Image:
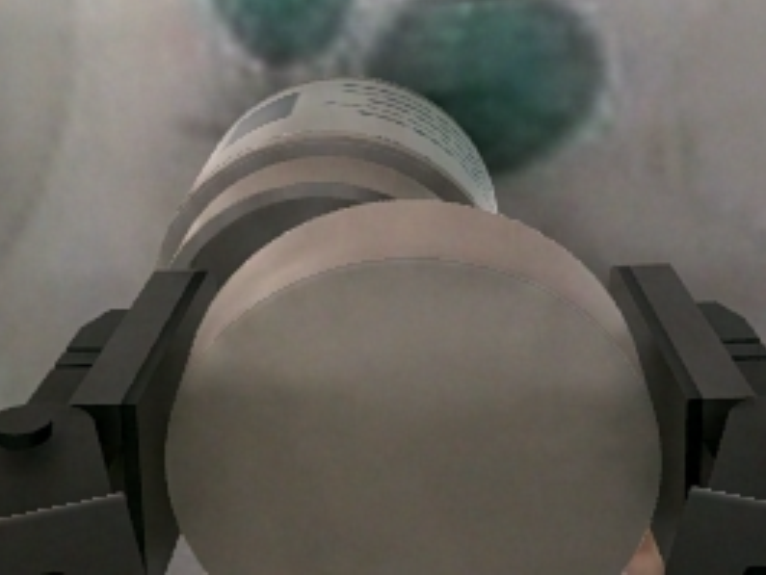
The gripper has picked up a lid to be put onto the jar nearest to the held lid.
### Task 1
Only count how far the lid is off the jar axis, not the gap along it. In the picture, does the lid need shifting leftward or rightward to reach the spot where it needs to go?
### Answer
It needs shifting leftward.

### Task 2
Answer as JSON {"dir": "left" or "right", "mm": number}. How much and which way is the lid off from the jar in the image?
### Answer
{"dir": "right", "mm": 11.3}

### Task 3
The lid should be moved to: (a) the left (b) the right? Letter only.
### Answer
a

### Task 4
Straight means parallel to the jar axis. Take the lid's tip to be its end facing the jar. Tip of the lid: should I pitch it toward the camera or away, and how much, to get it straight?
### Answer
Away, 8.0°
